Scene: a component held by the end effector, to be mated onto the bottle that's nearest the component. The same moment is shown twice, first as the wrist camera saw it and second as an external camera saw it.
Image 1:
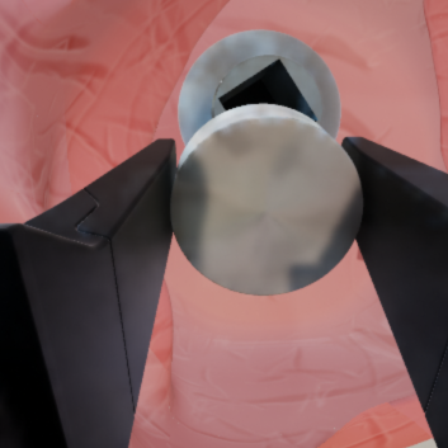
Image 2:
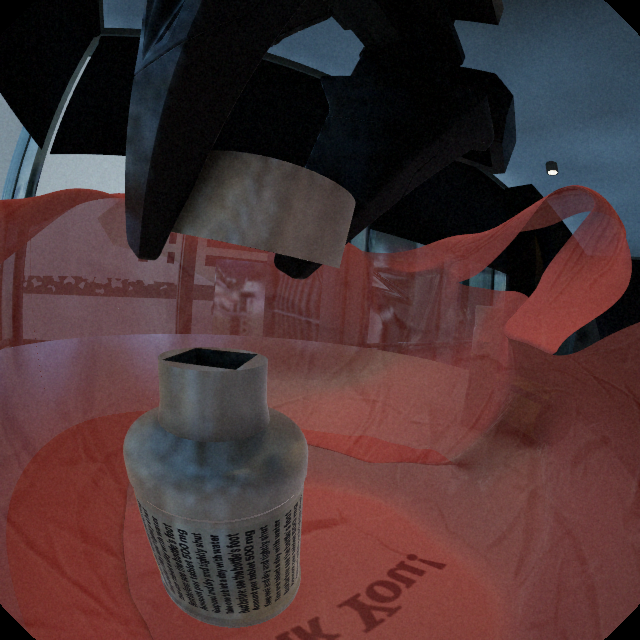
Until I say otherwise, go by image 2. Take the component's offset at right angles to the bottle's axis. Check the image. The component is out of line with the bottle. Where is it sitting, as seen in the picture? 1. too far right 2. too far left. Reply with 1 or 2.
1
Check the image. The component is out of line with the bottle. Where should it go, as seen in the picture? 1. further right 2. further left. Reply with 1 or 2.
2
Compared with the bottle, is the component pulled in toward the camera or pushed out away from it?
Pulled in
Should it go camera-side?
No.
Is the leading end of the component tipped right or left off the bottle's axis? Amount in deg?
Left, 8°
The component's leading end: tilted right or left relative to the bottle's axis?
Left
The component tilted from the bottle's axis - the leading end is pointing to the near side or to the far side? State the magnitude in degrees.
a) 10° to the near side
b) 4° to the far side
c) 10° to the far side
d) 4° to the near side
c
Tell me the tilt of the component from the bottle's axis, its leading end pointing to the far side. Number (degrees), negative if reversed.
+10
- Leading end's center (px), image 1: [259, 188]
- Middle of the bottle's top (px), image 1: [268, 109]
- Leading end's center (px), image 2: [249, 247]
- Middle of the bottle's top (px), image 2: [212, 356]
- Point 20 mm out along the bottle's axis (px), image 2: [215, 284]
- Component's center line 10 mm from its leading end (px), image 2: [260, 202]
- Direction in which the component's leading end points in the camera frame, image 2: [-0.24, 0.95, 0.18]
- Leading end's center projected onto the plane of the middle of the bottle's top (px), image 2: [242, 375]
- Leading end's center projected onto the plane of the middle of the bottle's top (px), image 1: [250, 176]
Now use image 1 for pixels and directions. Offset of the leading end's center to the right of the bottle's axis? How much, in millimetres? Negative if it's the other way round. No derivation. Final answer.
-4.9
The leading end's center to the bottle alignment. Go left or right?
Right
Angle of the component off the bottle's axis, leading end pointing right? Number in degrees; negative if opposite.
-1
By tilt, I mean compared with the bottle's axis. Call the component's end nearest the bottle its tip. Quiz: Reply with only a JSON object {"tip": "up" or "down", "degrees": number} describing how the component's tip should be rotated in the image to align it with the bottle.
{"tip": "down", "degrees": 12}
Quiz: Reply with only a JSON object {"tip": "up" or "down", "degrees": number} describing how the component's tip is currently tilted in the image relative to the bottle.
{"tip": "up", "degrees": 12}
